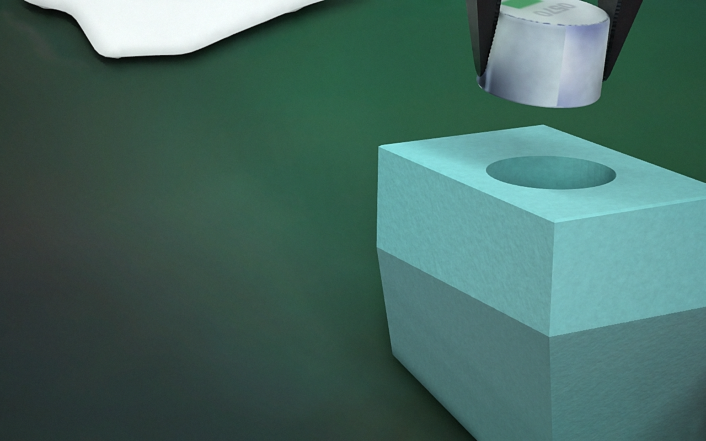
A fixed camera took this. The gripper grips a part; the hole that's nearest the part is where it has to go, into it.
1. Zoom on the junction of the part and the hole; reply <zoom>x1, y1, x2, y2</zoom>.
<zoom>346, 0, 706, 360</zoom>
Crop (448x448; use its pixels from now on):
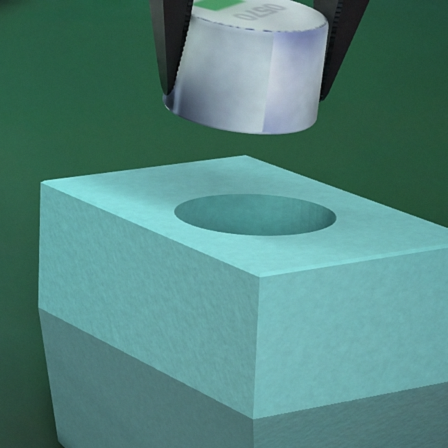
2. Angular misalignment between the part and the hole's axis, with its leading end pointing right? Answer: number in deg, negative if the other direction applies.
-5
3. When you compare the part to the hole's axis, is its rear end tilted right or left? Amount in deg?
Right, 5 degrees
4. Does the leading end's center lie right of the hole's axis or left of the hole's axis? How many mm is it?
Left, 4 mm
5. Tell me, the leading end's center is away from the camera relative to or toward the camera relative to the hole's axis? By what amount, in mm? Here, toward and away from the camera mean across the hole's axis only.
Toward, 8 mm
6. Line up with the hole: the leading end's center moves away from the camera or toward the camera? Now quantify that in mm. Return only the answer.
Away, 8 mm
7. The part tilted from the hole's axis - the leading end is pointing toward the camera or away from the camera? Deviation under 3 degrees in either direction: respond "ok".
Away
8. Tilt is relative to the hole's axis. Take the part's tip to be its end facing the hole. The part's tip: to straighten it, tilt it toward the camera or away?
Toward, by 4°.
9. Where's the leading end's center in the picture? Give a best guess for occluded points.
(239, 110)
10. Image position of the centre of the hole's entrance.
(255, 214)
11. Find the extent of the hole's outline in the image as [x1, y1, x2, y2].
[174, 193, 336, 235]
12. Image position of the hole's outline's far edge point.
(255, 194)
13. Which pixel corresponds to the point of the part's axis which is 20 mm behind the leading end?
(252, 17)
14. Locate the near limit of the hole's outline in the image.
(254, 235)
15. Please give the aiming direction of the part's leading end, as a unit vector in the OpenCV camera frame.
[-0.10, 0.93, 0.36]
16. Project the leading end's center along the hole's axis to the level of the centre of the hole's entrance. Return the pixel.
(234, 223)
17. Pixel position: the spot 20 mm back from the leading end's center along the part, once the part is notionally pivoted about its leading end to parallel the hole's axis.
(243, 15)
